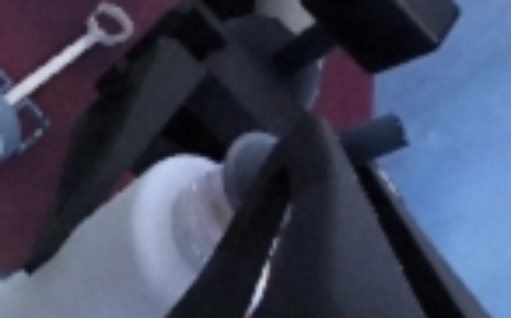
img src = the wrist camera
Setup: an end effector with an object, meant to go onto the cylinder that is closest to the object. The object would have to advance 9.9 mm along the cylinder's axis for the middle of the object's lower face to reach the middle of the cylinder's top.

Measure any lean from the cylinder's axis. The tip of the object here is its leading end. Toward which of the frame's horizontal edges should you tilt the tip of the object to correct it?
Toward the bottom edge
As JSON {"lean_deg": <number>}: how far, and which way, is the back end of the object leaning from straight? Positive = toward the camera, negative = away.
{"lean_deg": 12}
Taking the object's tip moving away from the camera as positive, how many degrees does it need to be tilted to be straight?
-12°
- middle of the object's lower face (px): (261, 180)
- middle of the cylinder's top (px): (242, 209)
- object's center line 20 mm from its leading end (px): (312, 161)
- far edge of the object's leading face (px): (292, 162)
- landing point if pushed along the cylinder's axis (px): (235, 196)
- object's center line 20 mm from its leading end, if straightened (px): (317, 143)
